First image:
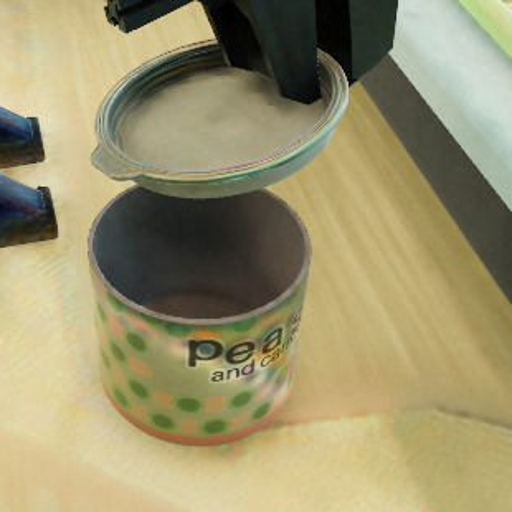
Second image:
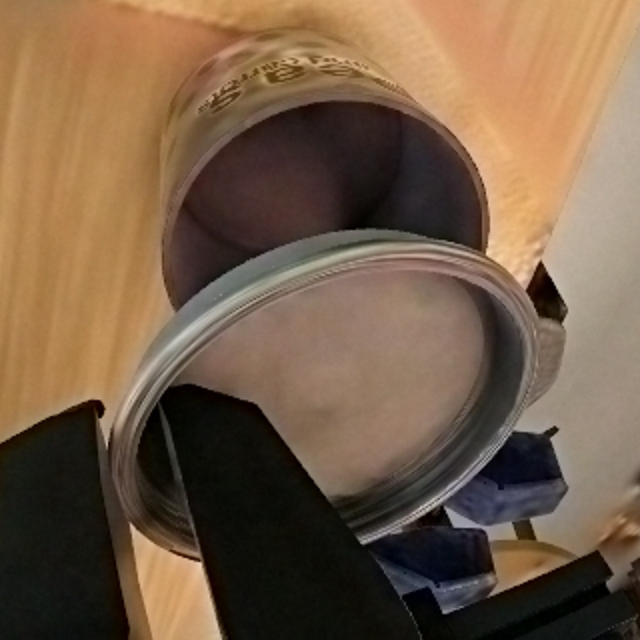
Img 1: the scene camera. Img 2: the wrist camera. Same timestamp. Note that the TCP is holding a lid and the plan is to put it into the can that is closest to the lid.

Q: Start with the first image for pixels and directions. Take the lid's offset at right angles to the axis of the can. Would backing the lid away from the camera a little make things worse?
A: Yes

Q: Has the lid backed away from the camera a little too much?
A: Yes

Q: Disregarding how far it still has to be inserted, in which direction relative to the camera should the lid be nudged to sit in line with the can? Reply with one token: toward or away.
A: toward

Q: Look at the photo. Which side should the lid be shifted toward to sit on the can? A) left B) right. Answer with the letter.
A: A

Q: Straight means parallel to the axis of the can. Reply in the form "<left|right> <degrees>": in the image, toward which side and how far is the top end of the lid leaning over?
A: left 11
